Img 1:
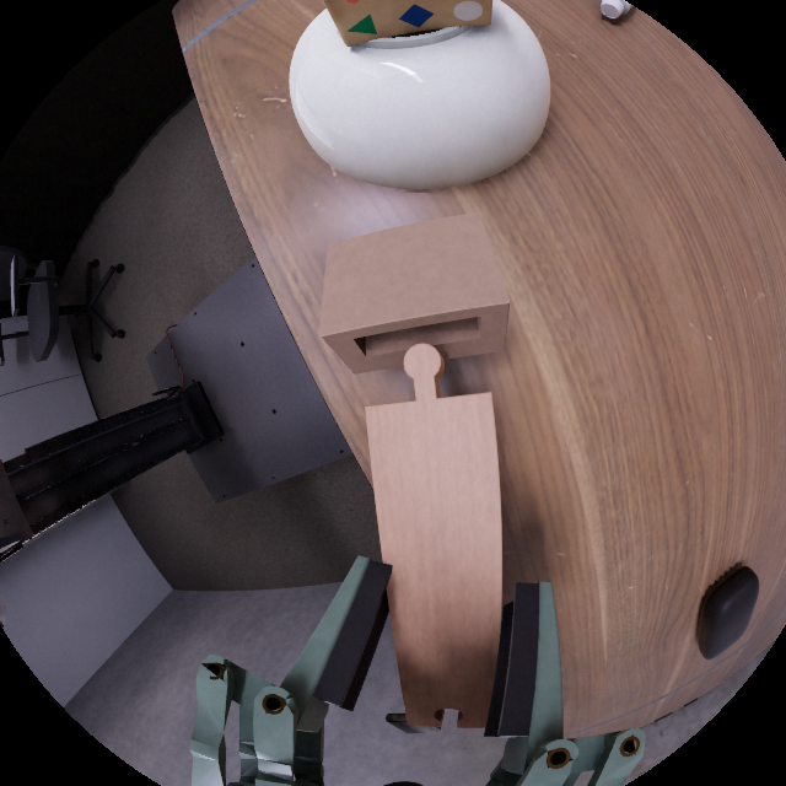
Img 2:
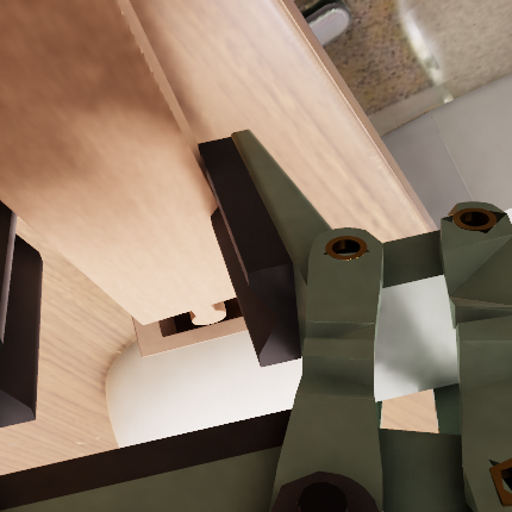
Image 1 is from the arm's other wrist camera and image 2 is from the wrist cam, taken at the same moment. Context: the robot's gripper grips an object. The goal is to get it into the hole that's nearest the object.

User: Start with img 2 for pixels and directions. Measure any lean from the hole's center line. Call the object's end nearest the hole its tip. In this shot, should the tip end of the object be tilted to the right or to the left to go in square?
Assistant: It should be tilted to the left.
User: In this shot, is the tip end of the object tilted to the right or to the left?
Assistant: It's tilted to the right.
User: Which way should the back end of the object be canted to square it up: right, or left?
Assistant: It should be canted right.
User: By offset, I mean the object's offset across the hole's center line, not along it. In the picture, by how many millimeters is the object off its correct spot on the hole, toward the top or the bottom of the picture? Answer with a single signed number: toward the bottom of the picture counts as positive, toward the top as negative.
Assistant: +1.5 mm
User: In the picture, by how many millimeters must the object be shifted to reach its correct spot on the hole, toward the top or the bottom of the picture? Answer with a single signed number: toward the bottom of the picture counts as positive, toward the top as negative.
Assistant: -1.5 mm
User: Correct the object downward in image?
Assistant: No
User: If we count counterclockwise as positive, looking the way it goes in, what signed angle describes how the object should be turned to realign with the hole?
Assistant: -2°
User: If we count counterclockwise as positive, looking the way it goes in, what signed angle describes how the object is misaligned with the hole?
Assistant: 2°
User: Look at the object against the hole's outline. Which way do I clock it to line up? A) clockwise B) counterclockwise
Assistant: A
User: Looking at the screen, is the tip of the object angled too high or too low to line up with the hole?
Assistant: Too low
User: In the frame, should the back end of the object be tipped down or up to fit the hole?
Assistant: down
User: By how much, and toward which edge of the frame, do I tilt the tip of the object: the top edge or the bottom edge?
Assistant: 18° toward the top edge
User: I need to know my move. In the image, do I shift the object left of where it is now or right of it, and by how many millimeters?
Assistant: Right of it, 0.7 mm
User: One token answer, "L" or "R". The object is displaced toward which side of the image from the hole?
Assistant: L
